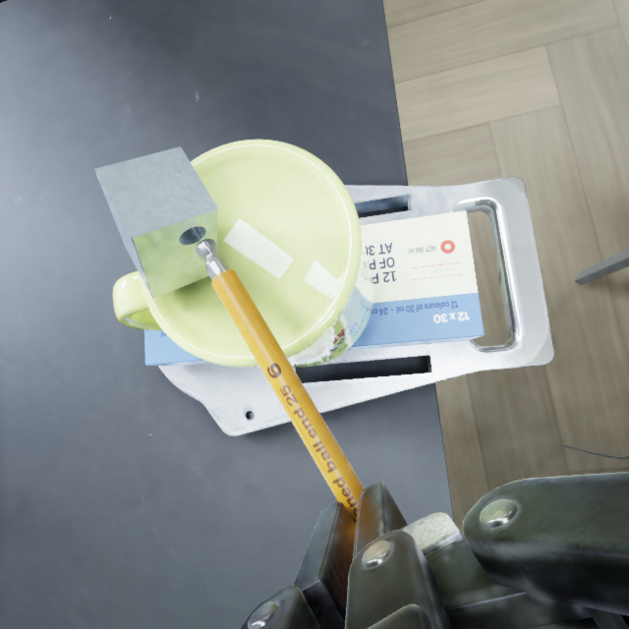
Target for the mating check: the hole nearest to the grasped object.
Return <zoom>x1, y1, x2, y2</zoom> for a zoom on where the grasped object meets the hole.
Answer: <zoom>140, 190, 280, 330</zoom>
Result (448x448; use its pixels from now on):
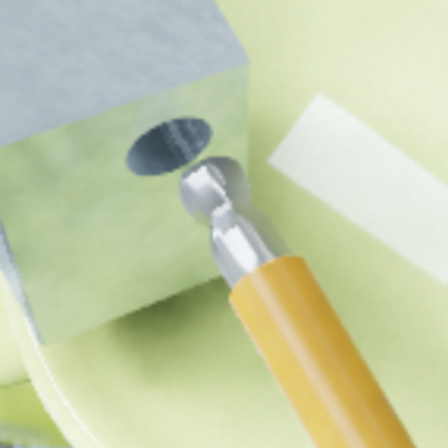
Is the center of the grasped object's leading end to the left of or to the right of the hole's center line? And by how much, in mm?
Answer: Right, 1.5 mm
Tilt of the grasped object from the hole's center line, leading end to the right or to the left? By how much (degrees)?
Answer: 0°
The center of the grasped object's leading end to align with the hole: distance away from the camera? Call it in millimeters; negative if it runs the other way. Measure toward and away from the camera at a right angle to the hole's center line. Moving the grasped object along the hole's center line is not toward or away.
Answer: -0.2
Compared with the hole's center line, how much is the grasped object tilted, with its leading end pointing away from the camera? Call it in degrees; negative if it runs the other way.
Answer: -5
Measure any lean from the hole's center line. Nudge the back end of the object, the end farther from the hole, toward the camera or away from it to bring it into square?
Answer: Toward the camera
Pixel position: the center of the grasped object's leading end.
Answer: (203, 170)
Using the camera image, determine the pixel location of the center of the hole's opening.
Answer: (169, 147)
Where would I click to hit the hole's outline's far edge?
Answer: (181, 167)
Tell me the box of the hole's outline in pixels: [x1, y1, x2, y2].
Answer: [126, 117, 212, 176]
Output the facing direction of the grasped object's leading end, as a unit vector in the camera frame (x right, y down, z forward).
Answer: [-0.52, -0.85, 0.13]
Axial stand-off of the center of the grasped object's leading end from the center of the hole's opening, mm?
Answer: 3.4 mm
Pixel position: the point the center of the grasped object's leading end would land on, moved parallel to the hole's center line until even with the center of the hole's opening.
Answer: (185, 140)
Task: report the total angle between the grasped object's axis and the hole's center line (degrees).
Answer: 5°
